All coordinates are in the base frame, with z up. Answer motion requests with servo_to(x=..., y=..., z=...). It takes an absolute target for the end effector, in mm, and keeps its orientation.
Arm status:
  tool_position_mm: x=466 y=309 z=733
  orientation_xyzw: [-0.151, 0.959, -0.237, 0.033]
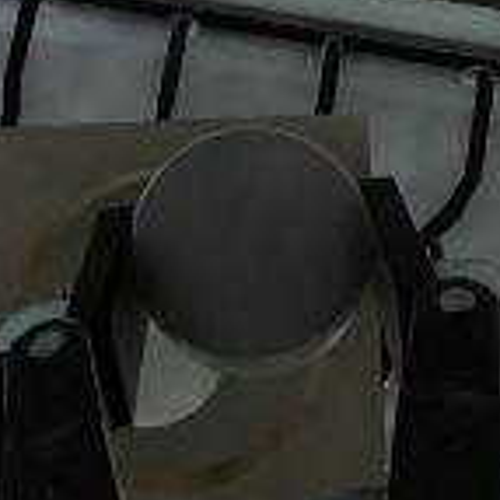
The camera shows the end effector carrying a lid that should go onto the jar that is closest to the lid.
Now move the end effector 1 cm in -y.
servo_to(x=466, y=299, z=733)
